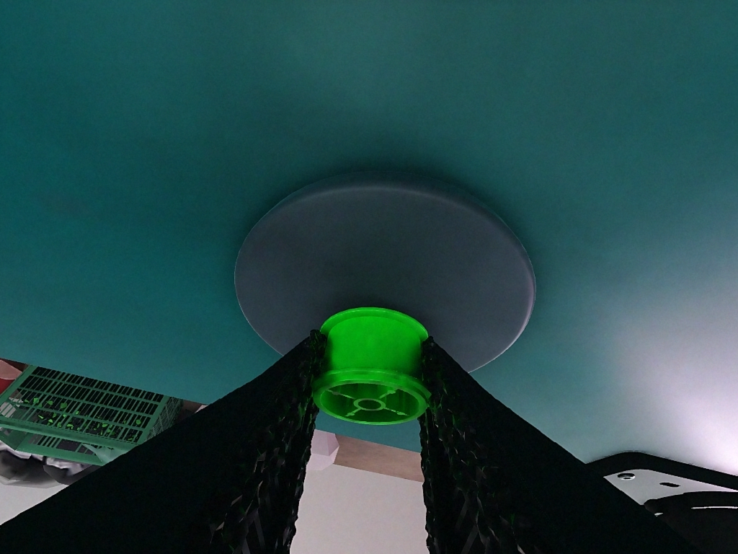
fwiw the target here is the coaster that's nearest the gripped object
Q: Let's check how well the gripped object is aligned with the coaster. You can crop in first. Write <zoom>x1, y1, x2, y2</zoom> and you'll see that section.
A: <zoom>150, 114, 590, 554</zoom>
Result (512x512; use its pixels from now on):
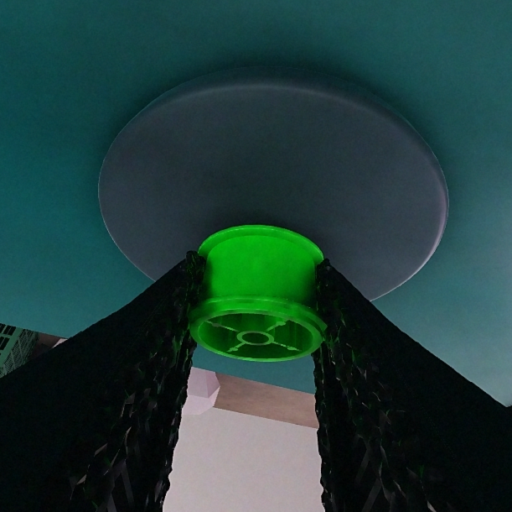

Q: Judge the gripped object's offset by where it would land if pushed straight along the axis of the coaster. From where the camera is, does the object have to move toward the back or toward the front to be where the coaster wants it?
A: back

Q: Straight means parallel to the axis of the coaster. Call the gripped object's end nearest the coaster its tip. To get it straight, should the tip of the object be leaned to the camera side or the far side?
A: Lean it 3.1° to the far side.

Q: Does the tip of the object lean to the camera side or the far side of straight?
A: It leans to the camera side, by 3.1°.
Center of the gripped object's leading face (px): (260, 258)
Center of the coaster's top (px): (266, 243)
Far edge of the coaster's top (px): (261, 308)
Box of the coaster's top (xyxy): [135, 134, 405, 308]
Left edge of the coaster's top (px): (137, 232)
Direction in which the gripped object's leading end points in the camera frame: [0.07, -0.73, 0.68]
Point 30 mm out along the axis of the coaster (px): (259, 342)
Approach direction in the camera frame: [0.08, -0.69, 0.72]
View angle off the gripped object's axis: 57.7 degrees
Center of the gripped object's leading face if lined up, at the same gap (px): (264, 268)
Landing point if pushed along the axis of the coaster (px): (262, 233)
